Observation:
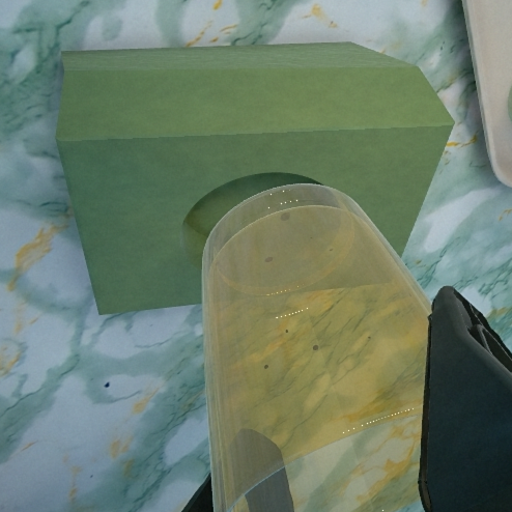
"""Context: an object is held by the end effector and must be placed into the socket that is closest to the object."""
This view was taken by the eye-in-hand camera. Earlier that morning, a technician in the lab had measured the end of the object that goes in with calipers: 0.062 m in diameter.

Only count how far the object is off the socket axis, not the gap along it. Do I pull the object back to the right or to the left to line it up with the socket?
left

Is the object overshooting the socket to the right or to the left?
right

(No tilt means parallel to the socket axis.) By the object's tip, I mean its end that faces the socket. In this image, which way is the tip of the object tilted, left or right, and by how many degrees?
Left, 4 degrees

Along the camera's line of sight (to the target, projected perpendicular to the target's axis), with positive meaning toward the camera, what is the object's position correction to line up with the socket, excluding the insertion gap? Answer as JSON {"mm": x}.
{"mm": -26.6}

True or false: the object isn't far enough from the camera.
True

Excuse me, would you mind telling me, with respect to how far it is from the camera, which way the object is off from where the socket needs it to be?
Too near the camera
